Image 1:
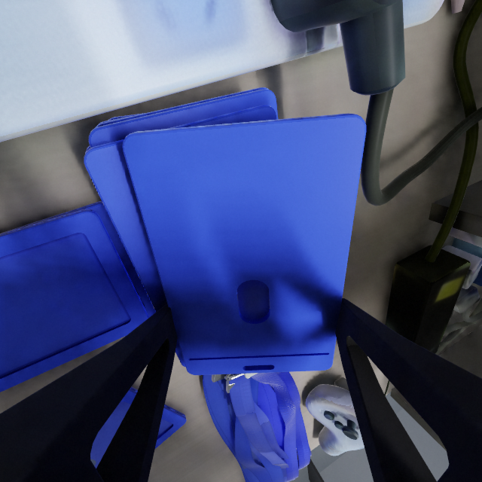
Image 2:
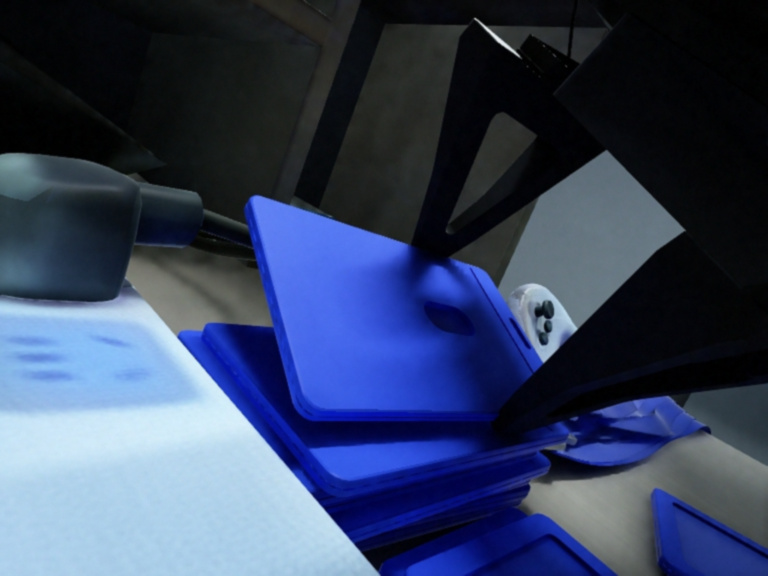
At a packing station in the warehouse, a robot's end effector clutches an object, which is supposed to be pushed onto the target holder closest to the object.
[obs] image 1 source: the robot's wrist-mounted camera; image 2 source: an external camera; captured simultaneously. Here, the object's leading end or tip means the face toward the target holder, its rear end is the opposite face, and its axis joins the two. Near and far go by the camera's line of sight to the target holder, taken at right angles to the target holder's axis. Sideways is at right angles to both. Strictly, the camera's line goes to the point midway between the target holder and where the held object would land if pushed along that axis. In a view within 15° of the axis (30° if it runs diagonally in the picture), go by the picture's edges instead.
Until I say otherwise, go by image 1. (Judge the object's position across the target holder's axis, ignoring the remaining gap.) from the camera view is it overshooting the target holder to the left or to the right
to the right
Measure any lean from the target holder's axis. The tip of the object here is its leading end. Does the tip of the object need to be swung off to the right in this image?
No.
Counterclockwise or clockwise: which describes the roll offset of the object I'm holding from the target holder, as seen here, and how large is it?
Clockwise, 6°.
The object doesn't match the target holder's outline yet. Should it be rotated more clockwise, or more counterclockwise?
It should be rotated more counterclockwise.
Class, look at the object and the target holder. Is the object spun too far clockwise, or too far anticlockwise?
clockwise
